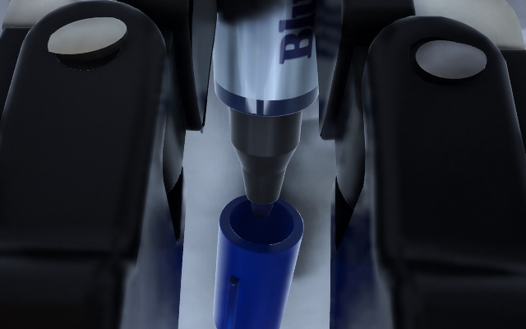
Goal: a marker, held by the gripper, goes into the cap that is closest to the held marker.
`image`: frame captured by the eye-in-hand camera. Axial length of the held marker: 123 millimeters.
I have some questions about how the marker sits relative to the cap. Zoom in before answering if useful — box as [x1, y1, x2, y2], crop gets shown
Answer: [160, 120, 330, 290]
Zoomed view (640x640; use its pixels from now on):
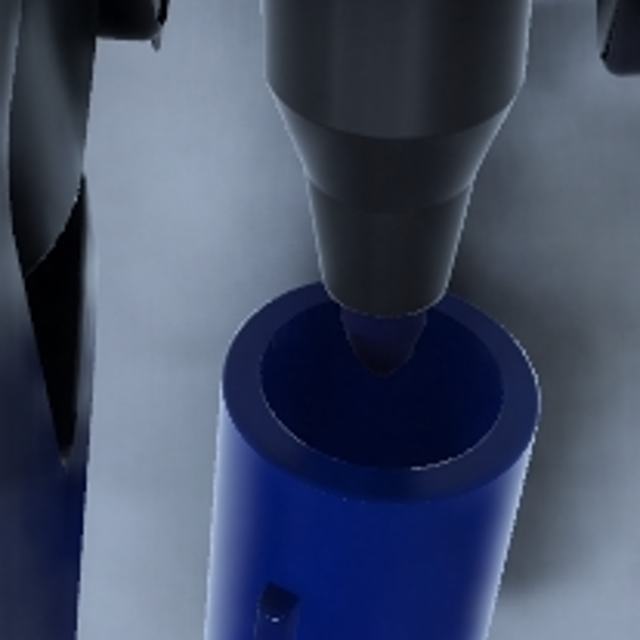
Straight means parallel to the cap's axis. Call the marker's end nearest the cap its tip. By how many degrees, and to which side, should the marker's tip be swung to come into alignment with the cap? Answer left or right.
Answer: 5 degrees, left
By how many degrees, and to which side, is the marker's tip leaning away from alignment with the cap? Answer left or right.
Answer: 5 degrees, right
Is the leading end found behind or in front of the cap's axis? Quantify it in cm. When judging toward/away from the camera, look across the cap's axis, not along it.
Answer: behind, 0.1 cm
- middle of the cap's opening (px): [382, 379]
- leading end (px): [381, 369]
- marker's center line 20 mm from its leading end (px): [393, 76]
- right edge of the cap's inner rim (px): [504, 397]
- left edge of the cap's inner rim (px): [260, 360]
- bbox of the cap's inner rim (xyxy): [259, 296, 503, 470]
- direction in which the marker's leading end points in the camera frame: [-0.03, 0.79, 0.61]
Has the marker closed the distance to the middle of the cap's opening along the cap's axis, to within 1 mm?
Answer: yes
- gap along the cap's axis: 0.0 cm
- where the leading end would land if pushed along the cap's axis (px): [381, 371]
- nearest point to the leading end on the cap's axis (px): [382, 377]
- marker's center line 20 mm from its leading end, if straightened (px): [425, 80]
